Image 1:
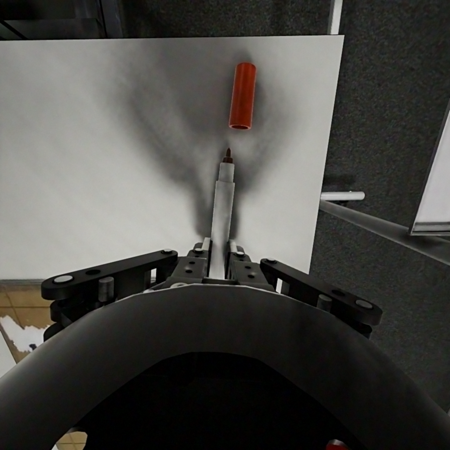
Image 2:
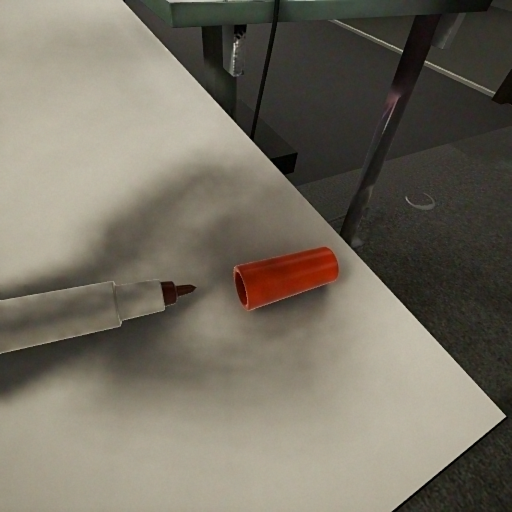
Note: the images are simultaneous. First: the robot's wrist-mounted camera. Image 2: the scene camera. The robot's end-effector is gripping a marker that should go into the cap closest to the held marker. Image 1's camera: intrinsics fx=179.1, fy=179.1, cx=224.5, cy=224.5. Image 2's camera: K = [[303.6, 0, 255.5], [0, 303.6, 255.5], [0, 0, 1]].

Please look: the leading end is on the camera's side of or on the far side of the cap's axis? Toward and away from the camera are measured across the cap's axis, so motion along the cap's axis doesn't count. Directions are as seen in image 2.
far side
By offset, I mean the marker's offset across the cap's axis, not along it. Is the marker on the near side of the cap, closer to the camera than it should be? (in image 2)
No
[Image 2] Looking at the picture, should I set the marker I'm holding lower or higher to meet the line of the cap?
lower
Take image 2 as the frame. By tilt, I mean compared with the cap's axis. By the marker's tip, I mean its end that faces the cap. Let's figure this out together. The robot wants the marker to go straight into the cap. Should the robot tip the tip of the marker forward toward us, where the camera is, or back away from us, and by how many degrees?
Forward toward us, 4.2 degrees.
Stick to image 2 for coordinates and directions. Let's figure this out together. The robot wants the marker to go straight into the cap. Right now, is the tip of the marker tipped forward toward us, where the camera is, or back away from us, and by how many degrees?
Back away from us, 4.2 degrees.
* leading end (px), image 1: (229, 147)
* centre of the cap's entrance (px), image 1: (239, 127)
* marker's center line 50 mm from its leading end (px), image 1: (222, 211)
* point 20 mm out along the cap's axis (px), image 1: (236, 156)
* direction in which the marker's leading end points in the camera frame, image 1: [0.10, -0.97, -0.21]
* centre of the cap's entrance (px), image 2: (240, 288)
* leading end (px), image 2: (196, 287)
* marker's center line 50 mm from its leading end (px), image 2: (30, 320)
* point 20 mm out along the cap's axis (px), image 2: (184, 304)
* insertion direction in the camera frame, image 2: [0.93, -0.23, 0.29]
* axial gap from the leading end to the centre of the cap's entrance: 14.1 mm
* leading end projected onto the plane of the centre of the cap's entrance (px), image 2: (234, 277)
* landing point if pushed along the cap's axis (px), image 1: (231, 126)
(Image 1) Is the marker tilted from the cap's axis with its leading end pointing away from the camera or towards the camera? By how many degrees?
away, 5.5 degrees
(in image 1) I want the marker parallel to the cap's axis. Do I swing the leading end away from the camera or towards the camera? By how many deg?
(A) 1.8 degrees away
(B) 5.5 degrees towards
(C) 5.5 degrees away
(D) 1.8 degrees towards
B
